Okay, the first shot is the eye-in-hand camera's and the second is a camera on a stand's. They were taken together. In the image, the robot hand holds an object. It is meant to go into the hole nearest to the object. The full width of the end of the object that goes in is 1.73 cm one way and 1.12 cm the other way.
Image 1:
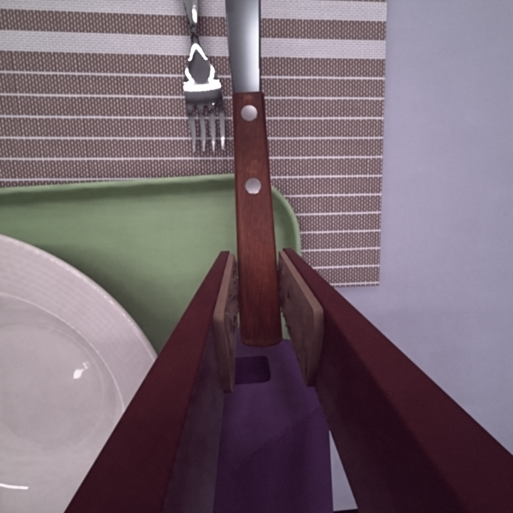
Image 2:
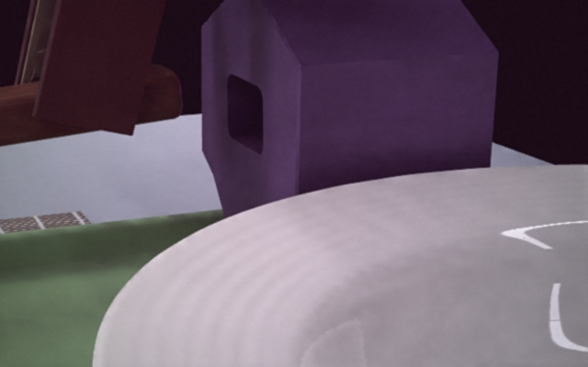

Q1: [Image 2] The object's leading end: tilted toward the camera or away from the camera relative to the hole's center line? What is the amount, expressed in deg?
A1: toward, 3°

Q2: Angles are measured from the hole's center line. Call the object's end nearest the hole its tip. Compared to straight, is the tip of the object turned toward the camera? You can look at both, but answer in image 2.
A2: Yes

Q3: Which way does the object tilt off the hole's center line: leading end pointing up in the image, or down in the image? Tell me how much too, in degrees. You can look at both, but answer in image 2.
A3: up, 5°

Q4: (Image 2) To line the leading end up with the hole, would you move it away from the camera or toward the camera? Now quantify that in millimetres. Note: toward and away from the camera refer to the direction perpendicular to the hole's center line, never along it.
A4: toward, 7.1 mm

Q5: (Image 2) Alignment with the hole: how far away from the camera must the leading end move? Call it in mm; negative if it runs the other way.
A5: -7.1

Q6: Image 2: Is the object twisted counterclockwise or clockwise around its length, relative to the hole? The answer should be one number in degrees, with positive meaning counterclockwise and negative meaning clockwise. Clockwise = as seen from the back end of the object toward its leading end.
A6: -1

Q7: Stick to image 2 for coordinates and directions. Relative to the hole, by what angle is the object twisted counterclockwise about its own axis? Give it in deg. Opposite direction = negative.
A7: -1
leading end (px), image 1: (261, 343)
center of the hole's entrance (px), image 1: (244, 369)
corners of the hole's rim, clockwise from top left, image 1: (222, 358), (268, 355), (271, 382), (214, 386)
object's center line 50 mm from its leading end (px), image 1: (255, 221)
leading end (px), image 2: (176, 88)
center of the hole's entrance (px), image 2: (244, 113)
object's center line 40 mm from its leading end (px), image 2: (18, 114)
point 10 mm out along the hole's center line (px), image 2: (207, 116)
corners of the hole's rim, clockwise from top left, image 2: (227, 71), (263, 89), (263, 157), (227, 135)
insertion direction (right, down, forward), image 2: [0.90, -0.11, 0.42]
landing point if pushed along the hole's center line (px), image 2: (231, 84)
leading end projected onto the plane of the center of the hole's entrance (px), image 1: (264, 377)
